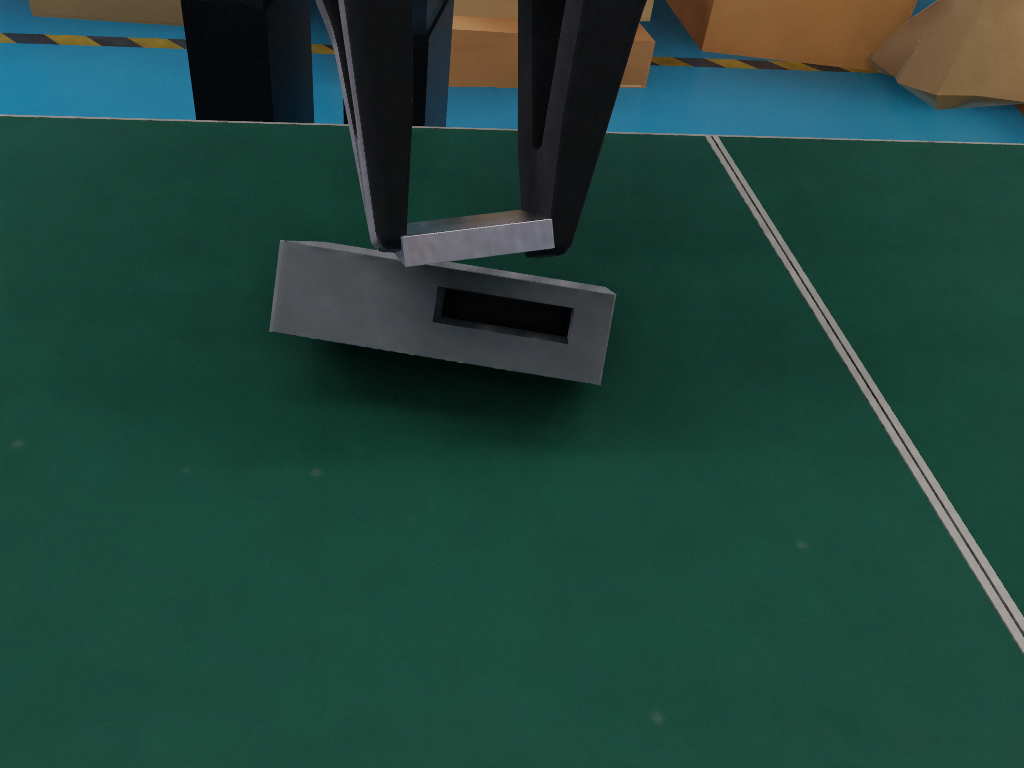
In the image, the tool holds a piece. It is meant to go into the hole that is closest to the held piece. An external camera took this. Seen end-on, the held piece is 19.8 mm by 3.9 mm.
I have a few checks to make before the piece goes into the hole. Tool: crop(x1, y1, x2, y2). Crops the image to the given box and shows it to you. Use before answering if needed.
crop(240, 80, 670, 510)
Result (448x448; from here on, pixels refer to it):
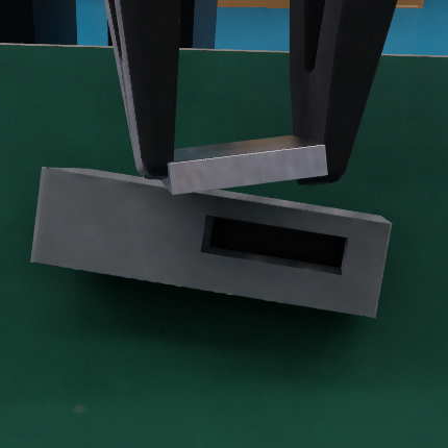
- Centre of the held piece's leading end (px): (226, 156)
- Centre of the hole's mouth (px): (274, 245)
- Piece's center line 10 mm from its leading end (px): (237, 162)
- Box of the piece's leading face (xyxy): [155, 135, 294, 178]
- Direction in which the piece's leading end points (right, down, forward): [-0.21, -0.24, 0.95]
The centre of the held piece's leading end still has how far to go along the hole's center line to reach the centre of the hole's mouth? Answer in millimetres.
Unclear from nearly end-on: probably 0 to 16 mm. A side view would settle it.
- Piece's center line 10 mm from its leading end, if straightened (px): (218, 155)
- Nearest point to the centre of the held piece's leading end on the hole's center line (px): (272, 247)
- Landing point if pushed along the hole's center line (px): (229, 157)
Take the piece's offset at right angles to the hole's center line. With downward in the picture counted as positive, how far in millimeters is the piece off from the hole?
-13.0 mm
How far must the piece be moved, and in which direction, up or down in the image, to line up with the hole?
13.0 mm down
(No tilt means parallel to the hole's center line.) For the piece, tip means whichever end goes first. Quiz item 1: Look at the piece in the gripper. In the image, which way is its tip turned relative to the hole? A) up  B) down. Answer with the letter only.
A
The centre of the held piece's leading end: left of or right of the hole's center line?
Left
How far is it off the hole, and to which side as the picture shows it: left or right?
6.7 mm to the left
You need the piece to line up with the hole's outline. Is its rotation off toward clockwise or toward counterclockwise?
It's off toward counterclockwise.
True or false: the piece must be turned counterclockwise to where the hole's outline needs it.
False
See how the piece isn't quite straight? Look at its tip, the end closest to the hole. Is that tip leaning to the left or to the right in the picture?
Left
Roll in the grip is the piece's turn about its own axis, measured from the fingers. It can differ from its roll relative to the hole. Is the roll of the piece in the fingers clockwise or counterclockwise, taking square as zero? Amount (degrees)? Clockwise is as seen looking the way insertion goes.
Counterclockwise, 9°
